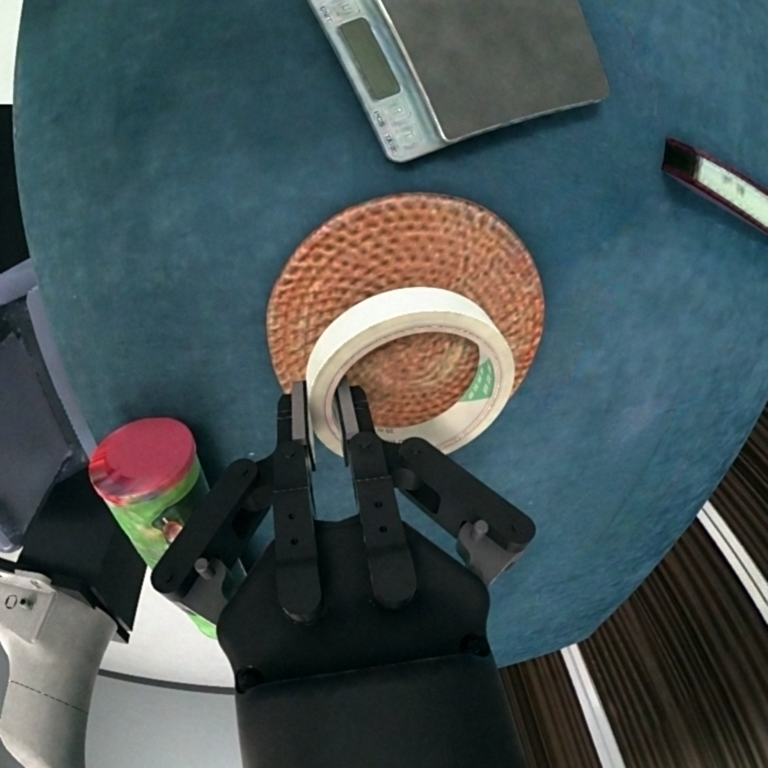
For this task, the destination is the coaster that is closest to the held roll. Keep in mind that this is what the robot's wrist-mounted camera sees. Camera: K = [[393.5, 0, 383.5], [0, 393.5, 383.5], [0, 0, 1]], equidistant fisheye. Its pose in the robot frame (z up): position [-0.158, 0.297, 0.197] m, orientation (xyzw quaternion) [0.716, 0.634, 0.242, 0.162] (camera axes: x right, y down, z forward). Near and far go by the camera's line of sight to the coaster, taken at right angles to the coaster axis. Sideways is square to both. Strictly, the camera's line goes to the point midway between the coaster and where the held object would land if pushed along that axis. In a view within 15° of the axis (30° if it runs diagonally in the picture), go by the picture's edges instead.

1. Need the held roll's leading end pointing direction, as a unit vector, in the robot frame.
[-0.15, -0.04, -0.99]
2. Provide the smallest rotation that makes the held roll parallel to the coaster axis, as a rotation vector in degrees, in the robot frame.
[2, -9, 0]
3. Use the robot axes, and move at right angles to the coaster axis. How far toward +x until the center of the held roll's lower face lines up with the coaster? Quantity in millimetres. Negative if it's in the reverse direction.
-4
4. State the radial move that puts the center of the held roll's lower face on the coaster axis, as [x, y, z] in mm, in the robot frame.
[-4.1, 10.7, 0.0]
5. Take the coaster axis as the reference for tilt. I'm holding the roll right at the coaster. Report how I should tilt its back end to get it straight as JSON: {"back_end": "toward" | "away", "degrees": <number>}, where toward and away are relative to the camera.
{"back_end": "toward", "degrees": 9}
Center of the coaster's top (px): (416, 340)
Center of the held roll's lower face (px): (406, 374)
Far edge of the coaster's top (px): (454, 438)
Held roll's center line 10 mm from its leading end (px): (411, 388)
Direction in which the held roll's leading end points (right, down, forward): [-0.19, -0.65, 0.73]
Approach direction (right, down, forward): [-0.14, -0.54, 0.83]
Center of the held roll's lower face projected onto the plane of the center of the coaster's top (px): (397, 350)
